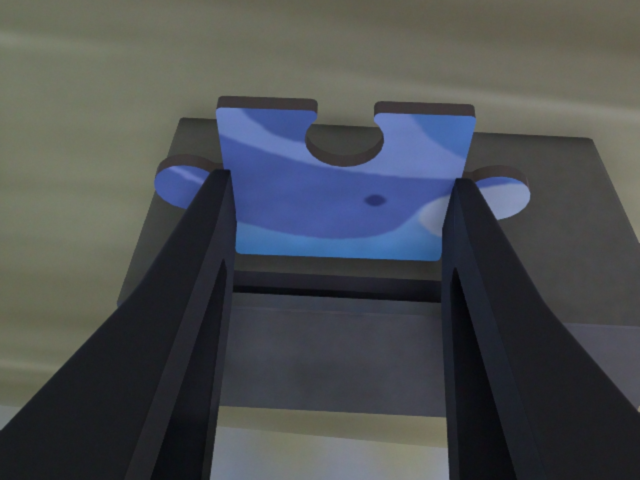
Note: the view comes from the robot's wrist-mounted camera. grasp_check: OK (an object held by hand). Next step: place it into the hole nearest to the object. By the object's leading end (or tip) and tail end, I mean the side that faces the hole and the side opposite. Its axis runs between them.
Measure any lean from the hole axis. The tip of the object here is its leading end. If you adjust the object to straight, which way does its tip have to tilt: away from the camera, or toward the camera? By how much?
Toward the camera, 14 degrees
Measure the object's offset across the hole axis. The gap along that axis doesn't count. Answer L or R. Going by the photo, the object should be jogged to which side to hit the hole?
R
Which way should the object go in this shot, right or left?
It should go right.
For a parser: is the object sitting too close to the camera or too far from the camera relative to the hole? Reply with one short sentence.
It is too far from the camera.
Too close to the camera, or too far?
Too far.
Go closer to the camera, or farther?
Closer.
